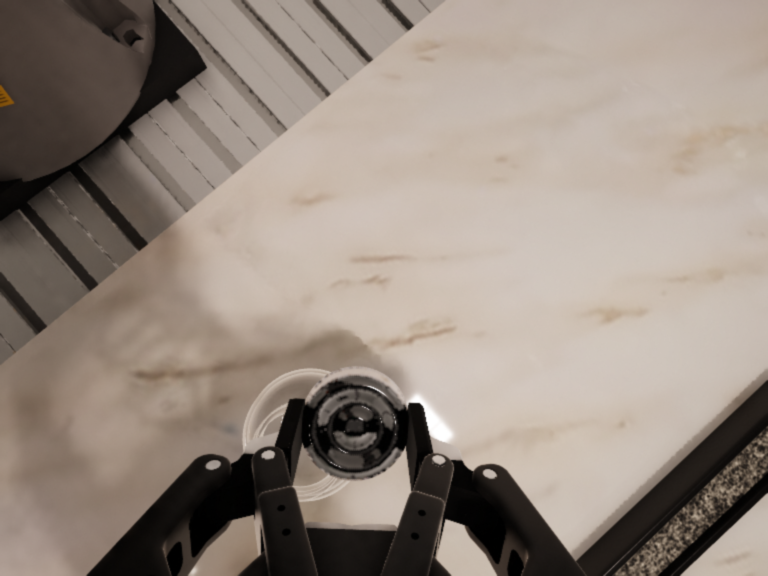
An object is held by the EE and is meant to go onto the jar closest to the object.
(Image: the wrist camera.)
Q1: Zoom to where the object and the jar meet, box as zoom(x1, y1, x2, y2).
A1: zoom(230, 216, 590, 576)
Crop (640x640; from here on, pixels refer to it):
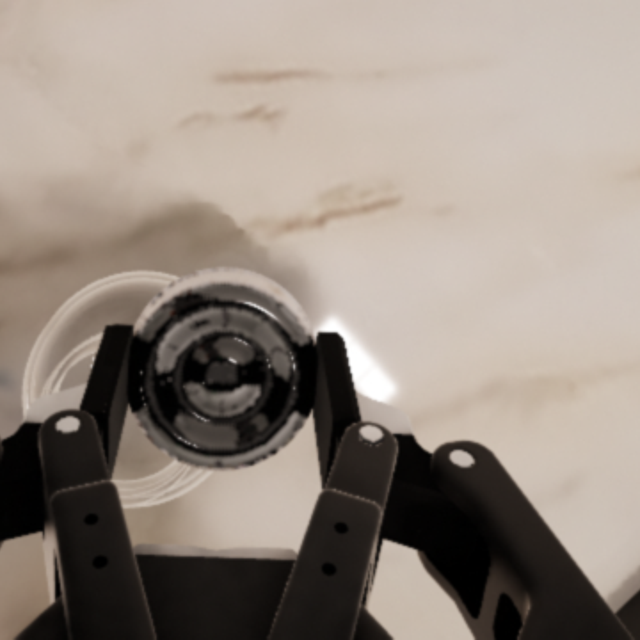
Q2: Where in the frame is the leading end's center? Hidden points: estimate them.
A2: (223, 359)
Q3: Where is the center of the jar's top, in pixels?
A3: (119, 423)
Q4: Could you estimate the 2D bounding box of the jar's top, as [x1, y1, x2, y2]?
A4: [35, 339, 202, 510]
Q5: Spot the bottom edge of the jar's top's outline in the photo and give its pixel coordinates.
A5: (117, 511)
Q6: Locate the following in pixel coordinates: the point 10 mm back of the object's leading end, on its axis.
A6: (223, 373)
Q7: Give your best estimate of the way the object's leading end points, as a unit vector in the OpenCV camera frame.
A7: [-0.06, -0.05, 1.00]
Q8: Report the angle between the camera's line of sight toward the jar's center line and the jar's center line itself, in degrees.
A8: 17.2°
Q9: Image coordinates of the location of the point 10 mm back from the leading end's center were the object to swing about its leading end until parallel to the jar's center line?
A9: (223, 367)
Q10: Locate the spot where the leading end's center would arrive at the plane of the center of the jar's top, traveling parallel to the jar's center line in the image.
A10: (223, 353)
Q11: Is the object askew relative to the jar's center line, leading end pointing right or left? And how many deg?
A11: Left, 0.2°
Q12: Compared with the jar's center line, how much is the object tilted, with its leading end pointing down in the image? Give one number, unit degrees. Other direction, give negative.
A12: -8.9
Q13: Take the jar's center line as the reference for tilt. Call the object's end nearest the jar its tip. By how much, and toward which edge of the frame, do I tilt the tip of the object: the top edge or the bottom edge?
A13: 8.9° toward the bottom edge
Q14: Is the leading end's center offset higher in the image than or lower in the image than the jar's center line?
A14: Higher
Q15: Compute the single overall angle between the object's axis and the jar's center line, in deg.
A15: 8.9°
